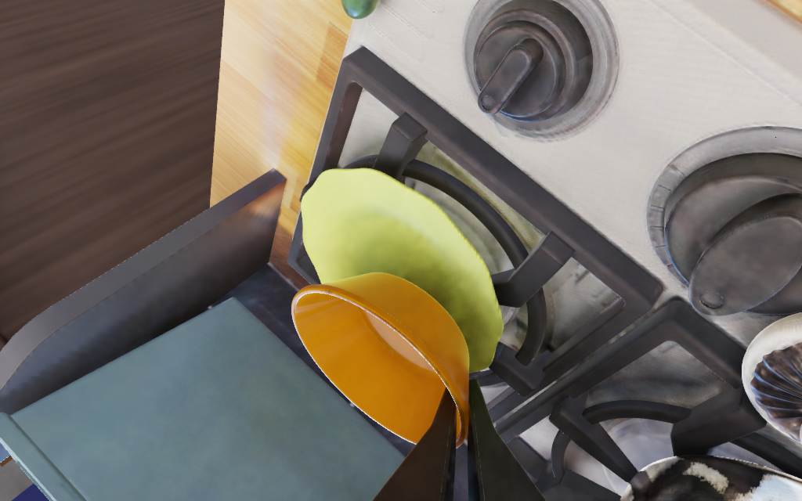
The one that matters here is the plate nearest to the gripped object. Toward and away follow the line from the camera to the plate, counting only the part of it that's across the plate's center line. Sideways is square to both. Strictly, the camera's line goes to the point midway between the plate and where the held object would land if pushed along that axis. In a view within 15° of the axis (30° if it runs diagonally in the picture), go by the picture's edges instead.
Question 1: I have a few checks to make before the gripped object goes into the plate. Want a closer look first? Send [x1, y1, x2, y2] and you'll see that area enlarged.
[230, 100, 620, 490]
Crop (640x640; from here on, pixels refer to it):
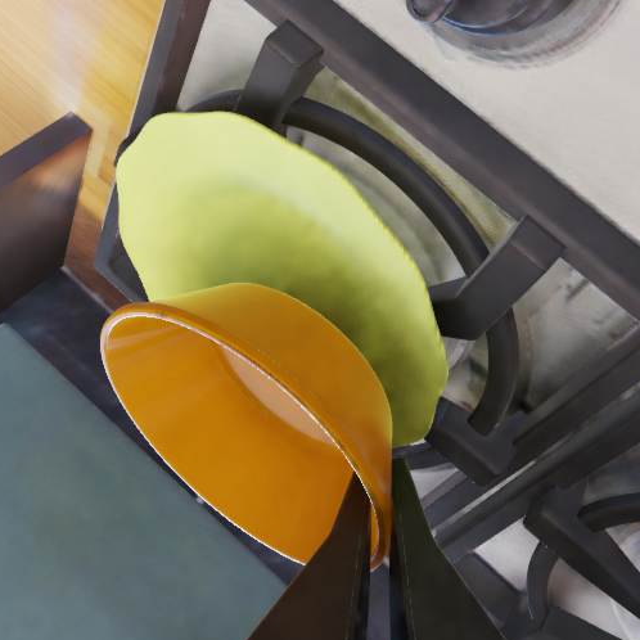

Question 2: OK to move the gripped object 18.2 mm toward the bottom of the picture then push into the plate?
No. That move goes the wrong way. Tilt the gripped object's back end 4° toward the top of the picture and 6° nearer to the camera, pivoting on its leading end. Shift the gripped object 18.2 mm toward the top of the picture. Then guide it straight in.

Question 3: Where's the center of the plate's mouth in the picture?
(260,299)

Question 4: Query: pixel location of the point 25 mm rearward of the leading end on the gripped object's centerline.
(236,443)

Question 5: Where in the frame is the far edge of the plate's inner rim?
(205,361)

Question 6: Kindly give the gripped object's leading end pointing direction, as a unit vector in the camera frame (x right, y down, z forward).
[0.58, -0.61, 0.54]

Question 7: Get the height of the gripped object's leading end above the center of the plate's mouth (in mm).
6.3 mm

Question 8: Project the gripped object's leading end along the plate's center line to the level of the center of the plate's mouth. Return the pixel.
(314,351)

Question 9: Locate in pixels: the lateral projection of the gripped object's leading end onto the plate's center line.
(245,314)
